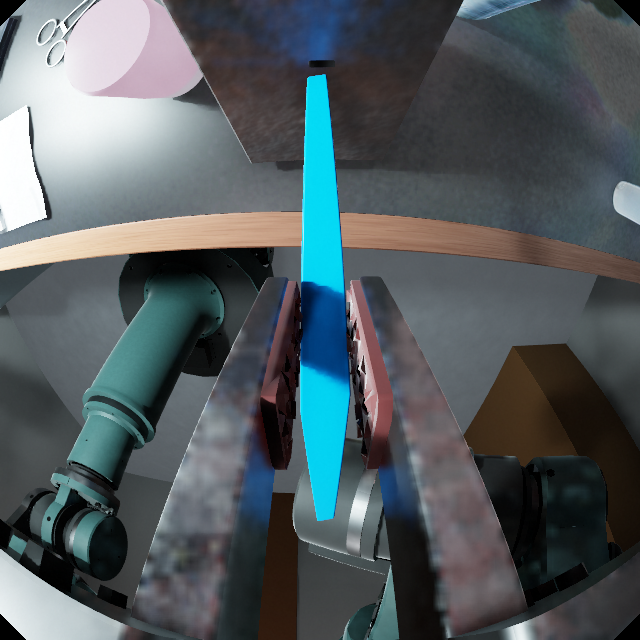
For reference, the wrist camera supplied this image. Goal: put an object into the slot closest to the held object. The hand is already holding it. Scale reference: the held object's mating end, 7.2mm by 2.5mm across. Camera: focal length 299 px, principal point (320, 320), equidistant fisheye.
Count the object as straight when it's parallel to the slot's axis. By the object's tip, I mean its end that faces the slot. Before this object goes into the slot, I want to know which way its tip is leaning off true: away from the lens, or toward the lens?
Away from the lens

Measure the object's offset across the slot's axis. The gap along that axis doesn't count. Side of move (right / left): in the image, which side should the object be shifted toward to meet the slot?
Right

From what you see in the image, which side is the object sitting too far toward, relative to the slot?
The left

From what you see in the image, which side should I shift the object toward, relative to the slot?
The right

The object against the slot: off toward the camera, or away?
away

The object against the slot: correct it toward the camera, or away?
toward the camera
